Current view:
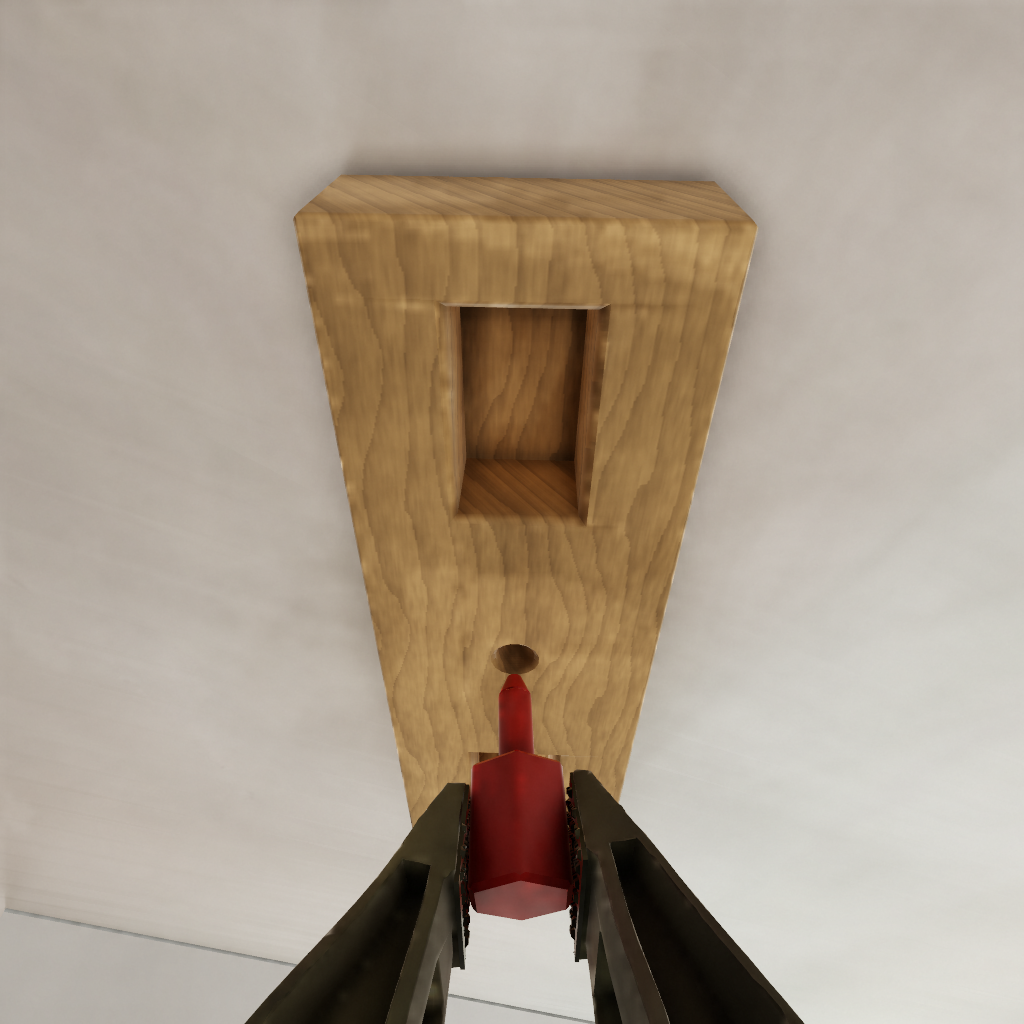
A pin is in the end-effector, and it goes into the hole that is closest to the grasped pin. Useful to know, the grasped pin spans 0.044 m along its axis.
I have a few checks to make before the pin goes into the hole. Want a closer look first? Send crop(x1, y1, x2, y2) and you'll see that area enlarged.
crop(380, 560, 620, 800)
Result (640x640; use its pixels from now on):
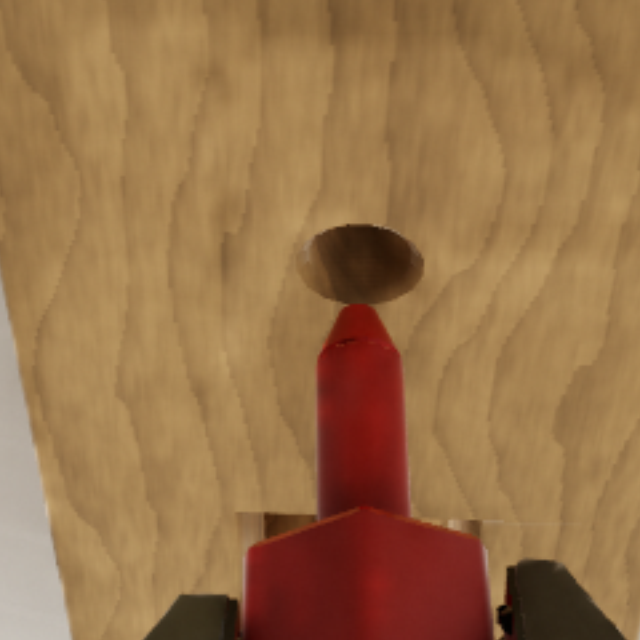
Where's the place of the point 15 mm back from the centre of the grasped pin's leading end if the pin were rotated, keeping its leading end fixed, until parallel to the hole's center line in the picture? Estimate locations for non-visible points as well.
(351, 479)
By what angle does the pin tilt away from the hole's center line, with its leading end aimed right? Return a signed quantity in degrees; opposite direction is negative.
-3.2
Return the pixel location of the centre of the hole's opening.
(359, 265)
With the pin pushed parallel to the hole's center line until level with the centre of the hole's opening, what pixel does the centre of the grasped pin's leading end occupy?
(360, 243)
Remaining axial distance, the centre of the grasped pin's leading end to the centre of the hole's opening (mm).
7.1 mm
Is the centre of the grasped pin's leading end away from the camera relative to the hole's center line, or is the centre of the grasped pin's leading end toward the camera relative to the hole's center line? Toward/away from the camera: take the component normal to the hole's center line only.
Toward
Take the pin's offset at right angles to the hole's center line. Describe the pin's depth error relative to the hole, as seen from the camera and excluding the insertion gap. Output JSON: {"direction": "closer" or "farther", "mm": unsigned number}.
{"direction": "closer", "mm": 3.1}
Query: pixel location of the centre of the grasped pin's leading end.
(357, 312)
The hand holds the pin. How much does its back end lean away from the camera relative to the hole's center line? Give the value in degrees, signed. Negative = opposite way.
0.3
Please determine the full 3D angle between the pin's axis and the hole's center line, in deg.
3.2
